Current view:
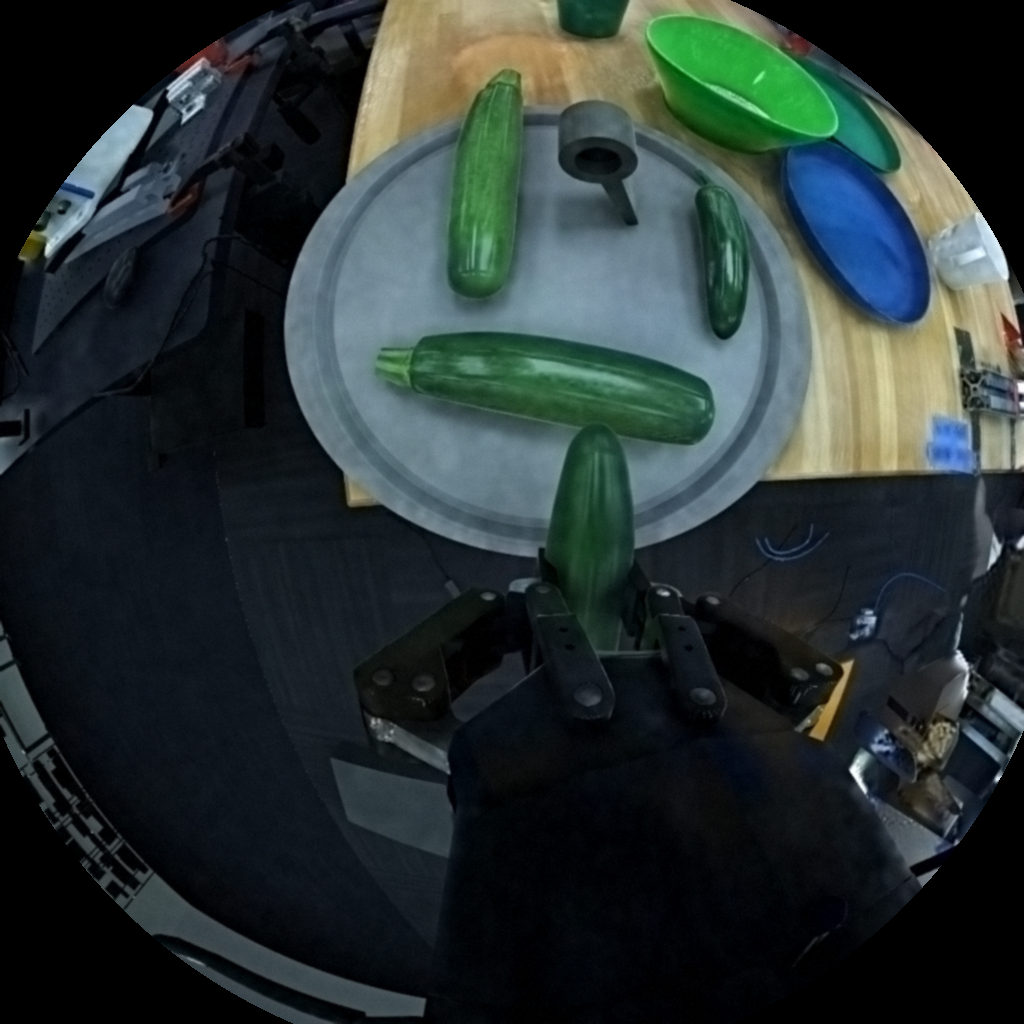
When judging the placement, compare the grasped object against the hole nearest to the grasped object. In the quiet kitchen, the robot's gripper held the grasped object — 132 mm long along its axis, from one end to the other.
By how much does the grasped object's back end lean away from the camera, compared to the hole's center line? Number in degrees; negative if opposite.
+5
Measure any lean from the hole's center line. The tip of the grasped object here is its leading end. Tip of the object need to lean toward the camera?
No
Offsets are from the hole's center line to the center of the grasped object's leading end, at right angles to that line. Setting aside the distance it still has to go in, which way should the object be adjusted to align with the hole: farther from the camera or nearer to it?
Farther
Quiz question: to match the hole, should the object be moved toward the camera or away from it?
Away from it
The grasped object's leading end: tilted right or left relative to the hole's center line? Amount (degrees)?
1 deg left
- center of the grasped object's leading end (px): [597, 422]
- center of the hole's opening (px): [598, 161]
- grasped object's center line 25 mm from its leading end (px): [595, 484]
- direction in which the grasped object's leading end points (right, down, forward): [0.01, -0.97, -0.25]
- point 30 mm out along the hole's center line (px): [600, 203]
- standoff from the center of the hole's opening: 13.94 cm
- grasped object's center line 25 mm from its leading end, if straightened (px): [593, 485]
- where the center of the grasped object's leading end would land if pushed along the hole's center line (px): [597, 148]
